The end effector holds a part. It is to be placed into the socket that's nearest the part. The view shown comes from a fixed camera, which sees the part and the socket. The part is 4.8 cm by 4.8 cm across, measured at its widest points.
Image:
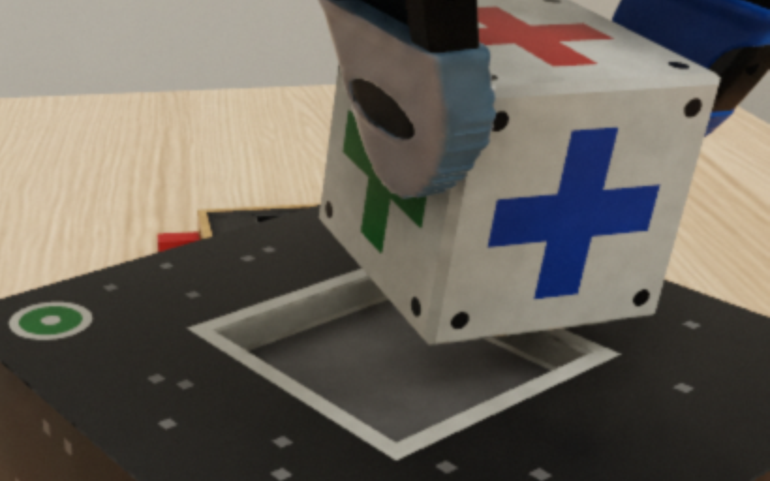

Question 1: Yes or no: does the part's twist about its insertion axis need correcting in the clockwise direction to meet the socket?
No
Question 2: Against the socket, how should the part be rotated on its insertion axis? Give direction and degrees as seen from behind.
Anticlockwise 17°
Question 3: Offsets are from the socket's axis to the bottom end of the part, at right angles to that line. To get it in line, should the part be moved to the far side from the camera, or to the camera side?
To the camera side, 11.3 mm.
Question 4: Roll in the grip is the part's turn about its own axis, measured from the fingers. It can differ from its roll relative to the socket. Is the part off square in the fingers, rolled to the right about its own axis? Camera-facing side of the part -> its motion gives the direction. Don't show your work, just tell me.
No
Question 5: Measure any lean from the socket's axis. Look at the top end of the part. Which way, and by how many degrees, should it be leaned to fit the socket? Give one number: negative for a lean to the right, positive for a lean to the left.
+6°
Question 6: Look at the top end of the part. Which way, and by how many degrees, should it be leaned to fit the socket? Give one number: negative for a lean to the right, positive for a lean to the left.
+6°
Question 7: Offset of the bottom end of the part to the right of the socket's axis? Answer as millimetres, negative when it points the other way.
14.5
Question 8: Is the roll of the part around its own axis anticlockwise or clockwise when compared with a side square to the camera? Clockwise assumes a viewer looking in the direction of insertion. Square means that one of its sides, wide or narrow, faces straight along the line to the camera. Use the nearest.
Anticlockwise
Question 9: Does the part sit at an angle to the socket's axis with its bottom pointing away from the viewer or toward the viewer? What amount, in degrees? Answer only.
Away, 5 degrees
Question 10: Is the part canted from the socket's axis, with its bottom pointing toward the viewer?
No
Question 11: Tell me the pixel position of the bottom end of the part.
(476, 267)
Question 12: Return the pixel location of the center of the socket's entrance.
(396, 340)
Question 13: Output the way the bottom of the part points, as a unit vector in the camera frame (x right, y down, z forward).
[-0.06, 0.91, 0.42]
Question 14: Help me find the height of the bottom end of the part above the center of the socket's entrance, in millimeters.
11.5 mm
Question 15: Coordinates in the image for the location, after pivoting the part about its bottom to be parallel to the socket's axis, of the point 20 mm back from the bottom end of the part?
(482, 171)
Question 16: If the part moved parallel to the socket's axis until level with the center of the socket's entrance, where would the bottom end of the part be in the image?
(473, 320)
